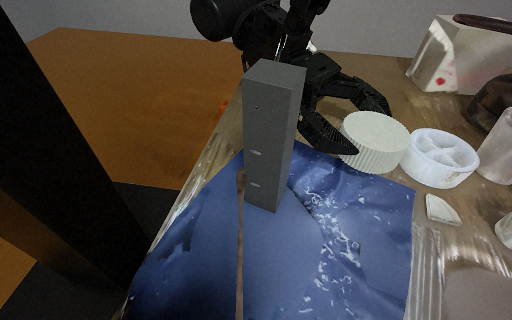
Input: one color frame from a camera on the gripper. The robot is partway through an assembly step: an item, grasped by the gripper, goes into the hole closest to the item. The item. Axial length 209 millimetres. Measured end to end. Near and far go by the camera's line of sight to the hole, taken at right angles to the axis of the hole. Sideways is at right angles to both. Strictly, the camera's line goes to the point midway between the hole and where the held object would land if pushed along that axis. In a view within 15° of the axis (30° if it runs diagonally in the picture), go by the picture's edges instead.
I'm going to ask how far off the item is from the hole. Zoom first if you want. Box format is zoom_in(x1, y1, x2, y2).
zoom_in(180, 120, 280, 220)
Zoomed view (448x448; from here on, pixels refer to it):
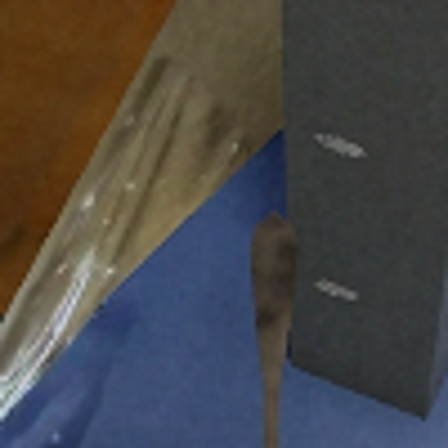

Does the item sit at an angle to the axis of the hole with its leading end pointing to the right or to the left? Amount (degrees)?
Left, 24.8 deg

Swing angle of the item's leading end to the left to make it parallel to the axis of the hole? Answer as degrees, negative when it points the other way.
-24.8

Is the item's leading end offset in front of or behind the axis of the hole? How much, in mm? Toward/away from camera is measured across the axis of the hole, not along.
In front, 6.4 mm

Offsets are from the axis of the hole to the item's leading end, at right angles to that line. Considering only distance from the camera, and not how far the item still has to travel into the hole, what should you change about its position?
Move it farther from the camera

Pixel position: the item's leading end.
(274, 213)

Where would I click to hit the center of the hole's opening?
(339, 145)

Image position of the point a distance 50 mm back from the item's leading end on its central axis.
(272, 431)

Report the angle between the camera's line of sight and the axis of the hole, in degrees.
49.1 deg

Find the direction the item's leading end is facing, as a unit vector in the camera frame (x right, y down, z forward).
[-0.03, -0.73, 0.68]

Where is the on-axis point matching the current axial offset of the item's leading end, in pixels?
(278, 237)

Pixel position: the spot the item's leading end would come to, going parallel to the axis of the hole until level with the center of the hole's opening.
(337, 121)
